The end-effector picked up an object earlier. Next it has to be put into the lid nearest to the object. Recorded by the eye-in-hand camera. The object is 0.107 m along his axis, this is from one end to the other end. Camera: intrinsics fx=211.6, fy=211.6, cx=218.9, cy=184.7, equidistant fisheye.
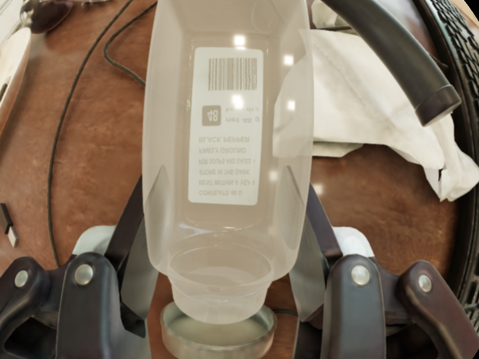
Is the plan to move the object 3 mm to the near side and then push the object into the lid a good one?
Not yet. Swing the object's rear end 17.8° to the far side, pivoting on its leading end. Then make that move, and push it straight in.
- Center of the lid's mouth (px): (218, 315)
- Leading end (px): (219, 291)
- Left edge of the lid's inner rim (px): (165, 310)
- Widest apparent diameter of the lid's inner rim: 110 px
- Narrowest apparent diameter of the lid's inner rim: 48 px
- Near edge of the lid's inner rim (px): (217, 345)
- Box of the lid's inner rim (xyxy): [163, 296, 273, 344]
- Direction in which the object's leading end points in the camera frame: [-0.04, 0.98, 0.18]
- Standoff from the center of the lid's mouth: 10 mm
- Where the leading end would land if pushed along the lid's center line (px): (218, 312)
